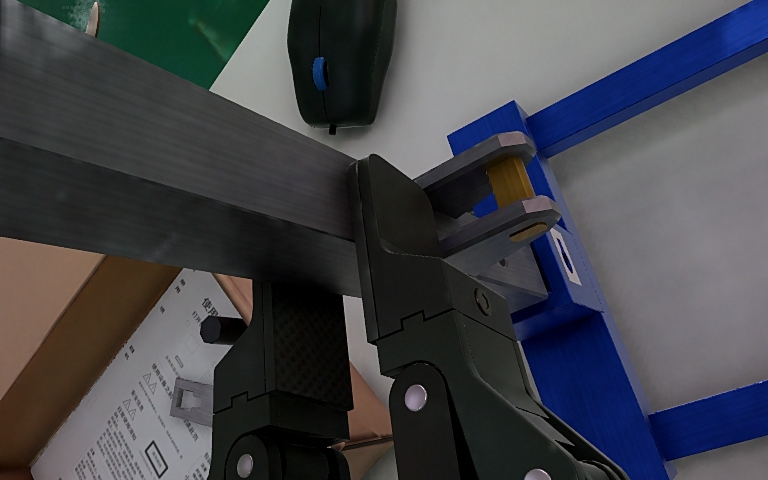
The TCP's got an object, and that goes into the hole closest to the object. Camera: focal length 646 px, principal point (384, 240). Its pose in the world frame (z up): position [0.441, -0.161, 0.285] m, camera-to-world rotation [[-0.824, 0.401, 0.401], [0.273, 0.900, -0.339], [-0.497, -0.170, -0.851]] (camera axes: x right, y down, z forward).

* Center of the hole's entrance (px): (508, 273)
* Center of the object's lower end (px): (510, 280)
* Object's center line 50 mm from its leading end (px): (433, 256)
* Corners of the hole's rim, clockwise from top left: (469, 256), (527, 230), (550, 291), (489, 315)
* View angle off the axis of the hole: 20 degrees
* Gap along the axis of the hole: 4.5 mm
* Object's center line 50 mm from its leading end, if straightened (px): (444, 257)
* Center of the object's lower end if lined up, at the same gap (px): (503, 271)
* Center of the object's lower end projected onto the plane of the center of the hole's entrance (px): (515, 282)

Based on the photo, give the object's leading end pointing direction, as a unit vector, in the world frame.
[-0.06, 0.03, -1.00]

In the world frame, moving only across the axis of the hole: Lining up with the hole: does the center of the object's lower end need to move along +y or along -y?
-y

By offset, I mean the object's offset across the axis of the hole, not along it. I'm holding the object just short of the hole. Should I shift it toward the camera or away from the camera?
I should shift it away from the camera.

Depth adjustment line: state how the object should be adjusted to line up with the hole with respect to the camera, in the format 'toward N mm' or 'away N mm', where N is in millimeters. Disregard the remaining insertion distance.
away 3.2 mm

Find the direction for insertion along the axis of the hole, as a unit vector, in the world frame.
[0.00, 0.00, -1.00]

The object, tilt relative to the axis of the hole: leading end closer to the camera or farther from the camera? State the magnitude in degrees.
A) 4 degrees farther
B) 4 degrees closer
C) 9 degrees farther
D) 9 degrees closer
B
